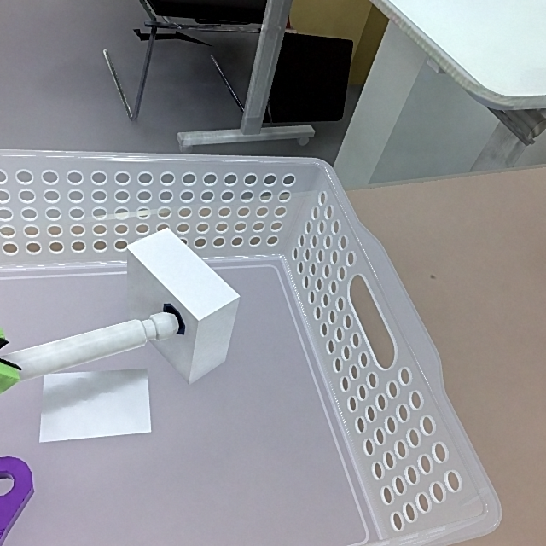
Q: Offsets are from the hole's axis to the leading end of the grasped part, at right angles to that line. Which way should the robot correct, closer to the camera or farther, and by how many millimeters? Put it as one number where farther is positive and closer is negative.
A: +3 mm

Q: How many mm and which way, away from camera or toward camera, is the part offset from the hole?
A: 3 mm toward the camera.

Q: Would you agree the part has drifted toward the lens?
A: Yes

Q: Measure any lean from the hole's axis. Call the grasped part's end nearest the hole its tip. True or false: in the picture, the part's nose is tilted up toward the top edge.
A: False

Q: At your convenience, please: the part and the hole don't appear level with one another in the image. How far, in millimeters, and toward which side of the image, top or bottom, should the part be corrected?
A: Toward the top, 2 mm

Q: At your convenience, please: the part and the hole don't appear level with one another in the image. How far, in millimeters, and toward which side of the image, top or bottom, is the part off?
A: Toward the bottom, 2 mm

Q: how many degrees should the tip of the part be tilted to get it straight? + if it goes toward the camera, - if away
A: -4°

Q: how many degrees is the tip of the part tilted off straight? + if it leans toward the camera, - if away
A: +4°

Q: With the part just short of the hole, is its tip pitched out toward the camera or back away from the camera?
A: Out toward the camera
